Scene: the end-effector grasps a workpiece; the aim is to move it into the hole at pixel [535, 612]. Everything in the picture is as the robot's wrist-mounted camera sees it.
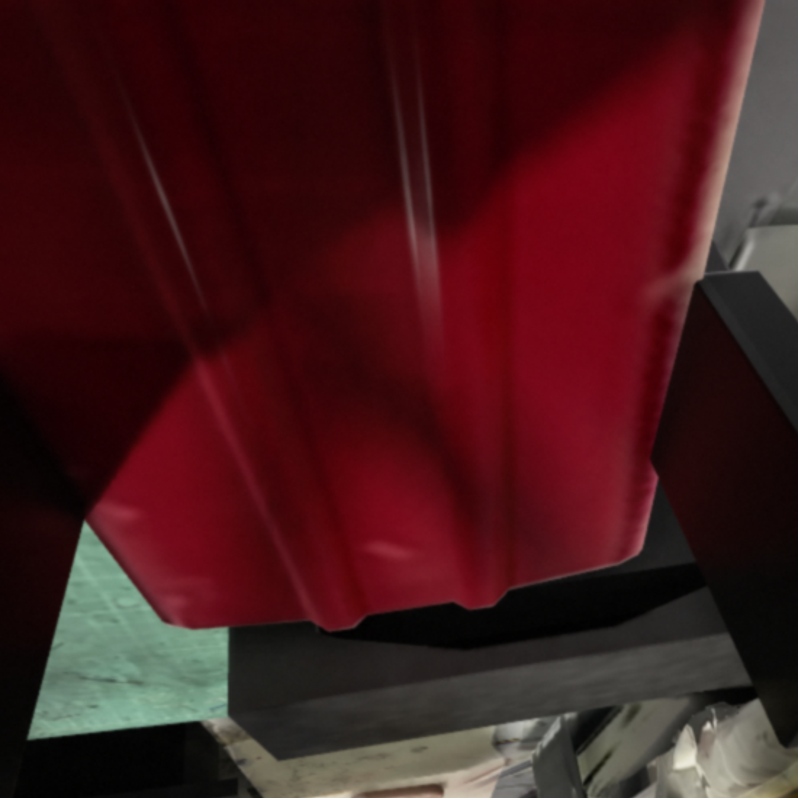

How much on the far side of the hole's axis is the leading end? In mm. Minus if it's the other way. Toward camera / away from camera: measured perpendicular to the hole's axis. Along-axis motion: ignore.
-2.9
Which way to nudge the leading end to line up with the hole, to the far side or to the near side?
Far side
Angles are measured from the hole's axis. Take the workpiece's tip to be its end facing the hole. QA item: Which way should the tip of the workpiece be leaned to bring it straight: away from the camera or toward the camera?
The tip should be leaned 7° away from the camera.
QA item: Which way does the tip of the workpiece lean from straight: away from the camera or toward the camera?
The tip leans 7° toward the camera.
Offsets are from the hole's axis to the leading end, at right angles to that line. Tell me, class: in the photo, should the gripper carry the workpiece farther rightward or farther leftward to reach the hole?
It should carry it farther rightward.
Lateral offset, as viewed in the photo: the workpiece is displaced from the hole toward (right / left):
Left
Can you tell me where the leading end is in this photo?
(410, 603)
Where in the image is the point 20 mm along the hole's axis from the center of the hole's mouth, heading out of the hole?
(541, 544)
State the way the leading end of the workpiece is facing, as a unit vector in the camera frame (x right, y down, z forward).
[0.04, 0.59, 0.81]
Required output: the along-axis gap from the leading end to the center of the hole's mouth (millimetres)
12.4
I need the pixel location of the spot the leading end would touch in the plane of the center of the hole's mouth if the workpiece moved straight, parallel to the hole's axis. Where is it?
(419, 640)
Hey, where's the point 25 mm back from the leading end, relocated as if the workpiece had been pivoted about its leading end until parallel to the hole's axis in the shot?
(382, 496)
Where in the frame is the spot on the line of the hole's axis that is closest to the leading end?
(539, 573)
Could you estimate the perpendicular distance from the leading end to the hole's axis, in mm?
17.5
